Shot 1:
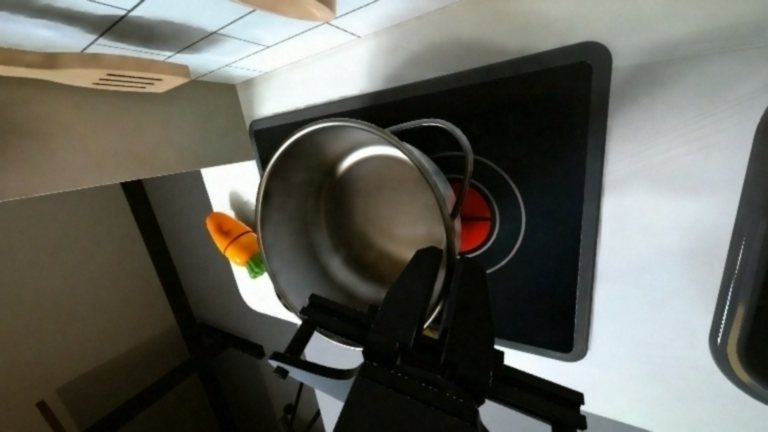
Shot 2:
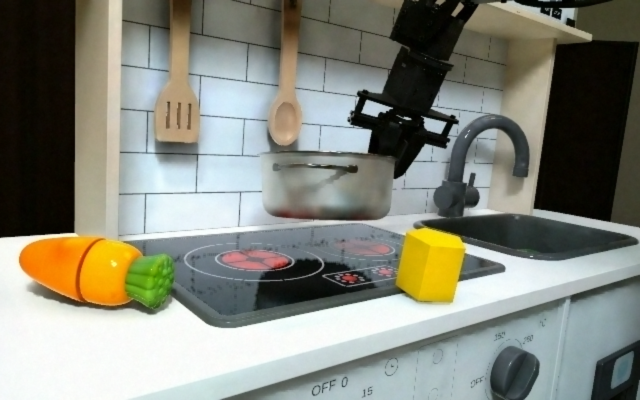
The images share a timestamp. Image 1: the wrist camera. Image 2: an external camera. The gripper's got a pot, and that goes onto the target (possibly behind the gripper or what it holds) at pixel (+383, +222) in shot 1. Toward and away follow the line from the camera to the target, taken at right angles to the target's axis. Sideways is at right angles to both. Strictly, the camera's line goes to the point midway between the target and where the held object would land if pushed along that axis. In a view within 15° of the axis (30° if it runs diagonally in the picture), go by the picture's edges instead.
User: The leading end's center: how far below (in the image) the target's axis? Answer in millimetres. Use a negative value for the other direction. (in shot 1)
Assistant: -0.7

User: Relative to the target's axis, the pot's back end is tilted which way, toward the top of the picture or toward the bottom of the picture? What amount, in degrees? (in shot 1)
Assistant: 5 deg up

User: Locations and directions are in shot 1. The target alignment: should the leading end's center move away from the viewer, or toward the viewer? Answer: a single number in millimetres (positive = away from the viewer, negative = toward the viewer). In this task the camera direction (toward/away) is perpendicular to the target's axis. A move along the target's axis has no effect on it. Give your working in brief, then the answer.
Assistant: Shot 1: leading end at (382, 221), target at (383, 222)
Shot 2: leading end at (326, 217), target at (315, 254)
Let g be the gap along the axis, d the offset away from shot 1's camera, and s the offset downward in shot 1
s ≈ -0.7 mm
In shot 1 it looks 0.3 mm out along the axis: 0.58 g + 0.81 d = 0.3
In shot 2 it looks 32.1 mm out along the axis: 0.97 g - 0.23 d - 0.09 s = 32.1
Solving: g = 28.3 mm, d = -19.9 mm
So: 19.9

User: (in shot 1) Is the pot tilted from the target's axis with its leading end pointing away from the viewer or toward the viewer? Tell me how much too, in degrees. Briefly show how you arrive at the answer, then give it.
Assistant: Leading end at (382, 221)
50 mm back along its center line: (338, 240)
If it were straight, that would be at (336, 252)
The difference has a component of 7.4 px toward the viewer
At about 1.34 px/mm, that's 7.4 / 1.34 = 5.5 mm
Its back end leans asin(5.5 / 50) = 6° that way, so its leading end points away from the viewer
So: 6 deg away
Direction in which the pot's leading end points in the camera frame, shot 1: [0.45, -0.18, 0.88]
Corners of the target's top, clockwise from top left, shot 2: (122, 243), (360, 223), (498, 264), (223, 316)
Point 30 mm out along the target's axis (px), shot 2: (318, 219)
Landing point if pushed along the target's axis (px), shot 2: (323, 249)
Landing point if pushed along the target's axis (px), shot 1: (400, 209)

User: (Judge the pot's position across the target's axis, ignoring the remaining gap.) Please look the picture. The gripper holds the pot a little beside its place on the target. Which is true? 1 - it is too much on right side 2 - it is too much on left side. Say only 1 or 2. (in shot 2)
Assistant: 1

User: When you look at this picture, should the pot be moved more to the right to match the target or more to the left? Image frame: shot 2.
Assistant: left

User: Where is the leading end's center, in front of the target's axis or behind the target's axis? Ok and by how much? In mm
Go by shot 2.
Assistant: 18.8 mm behind
